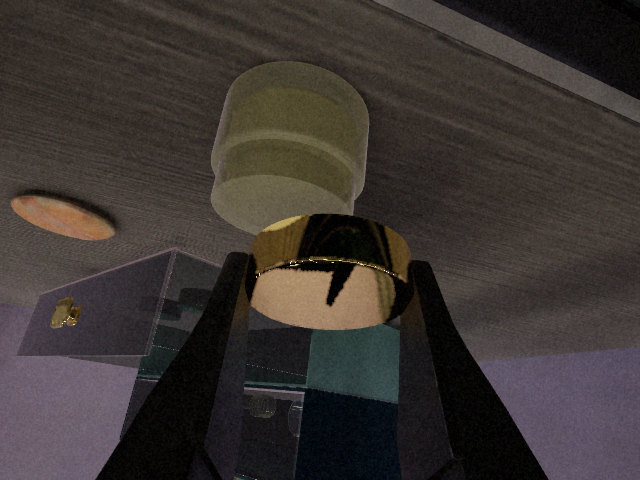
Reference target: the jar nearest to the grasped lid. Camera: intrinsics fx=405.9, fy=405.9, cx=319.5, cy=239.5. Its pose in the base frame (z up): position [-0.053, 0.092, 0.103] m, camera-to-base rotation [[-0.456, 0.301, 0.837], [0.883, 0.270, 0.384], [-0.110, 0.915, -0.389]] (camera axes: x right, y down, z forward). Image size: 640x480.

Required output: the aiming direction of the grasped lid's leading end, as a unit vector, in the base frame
[0.17, 0.01, -0.99]
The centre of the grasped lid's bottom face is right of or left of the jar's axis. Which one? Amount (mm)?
right, 18.3 mm
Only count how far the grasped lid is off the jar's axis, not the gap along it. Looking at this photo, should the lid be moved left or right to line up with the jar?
It should be moved left.
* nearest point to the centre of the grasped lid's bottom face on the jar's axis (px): (276, 244)
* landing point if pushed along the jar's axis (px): (332, 230)
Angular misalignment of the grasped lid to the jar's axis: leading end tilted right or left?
left
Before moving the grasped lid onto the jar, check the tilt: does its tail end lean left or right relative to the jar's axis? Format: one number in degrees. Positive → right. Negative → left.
3
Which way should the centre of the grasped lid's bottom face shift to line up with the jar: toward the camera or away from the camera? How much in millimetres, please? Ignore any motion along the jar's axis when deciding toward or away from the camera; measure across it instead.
toward, 7.6 mm
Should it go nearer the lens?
Yes
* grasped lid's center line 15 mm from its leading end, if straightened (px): (325, 301)
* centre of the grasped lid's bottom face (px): (329, 259)
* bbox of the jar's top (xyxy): [210, 176, 352, 242]
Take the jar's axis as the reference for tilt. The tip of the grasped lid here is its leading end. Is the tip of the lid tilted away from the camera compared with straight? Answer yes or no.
yes
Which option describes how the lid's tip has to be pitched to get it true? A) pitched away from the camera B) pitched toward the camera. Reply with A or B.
B
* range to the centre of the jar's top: 13.9 cm
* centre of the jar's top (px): (281, 214)
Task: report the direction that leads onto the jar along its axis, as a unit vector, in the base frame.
[0.00, 0.00, -1.00]
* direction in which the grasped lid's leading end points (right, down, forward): [0.04, -0.85, 0.53]
